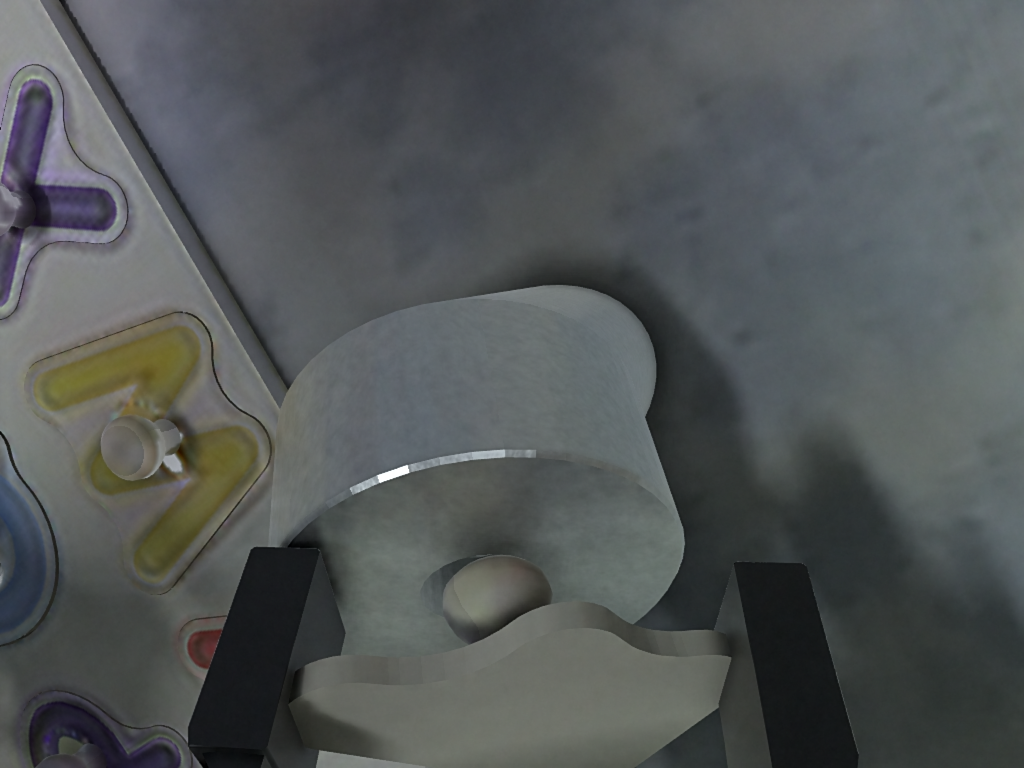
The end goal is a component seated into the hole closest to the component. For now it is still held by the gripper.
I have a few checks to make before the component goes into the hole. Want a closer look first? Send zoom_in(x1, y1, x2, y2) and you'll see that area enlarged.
zoom_in(360, 420, 680, 740)
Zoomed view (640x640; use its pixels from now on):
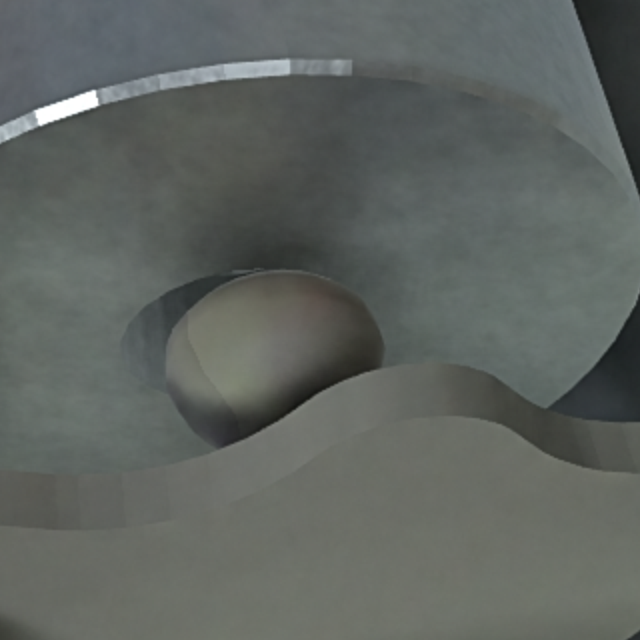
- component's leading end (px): (265, 309)
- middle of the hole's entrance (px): (243, 337)
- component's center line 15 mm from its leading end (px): (307, 547)
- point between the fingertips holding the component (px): (330, 423)
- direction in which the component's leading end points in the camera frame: [-0.16, -0.65, 0.75]
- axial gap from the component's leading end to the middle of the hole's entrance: 1.8 mm
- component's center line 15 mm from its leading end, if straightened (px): (302, 559)
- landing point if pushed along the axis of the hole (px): (261, 283)
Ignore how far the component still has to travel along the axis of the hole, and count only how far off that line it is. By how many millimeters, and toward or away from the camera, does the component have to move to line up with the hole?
5.8 mm away from the camera.
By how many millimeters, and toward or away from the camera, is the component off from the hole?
5.8 mm toward the camera.
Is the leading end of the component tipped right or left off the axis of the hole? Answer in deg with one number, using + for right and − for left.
-1.3
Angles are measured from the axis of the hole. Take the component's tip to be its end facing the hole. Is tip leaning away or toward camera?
away
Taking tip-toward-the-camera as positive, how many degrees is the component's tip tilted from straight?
-4.7 degrees
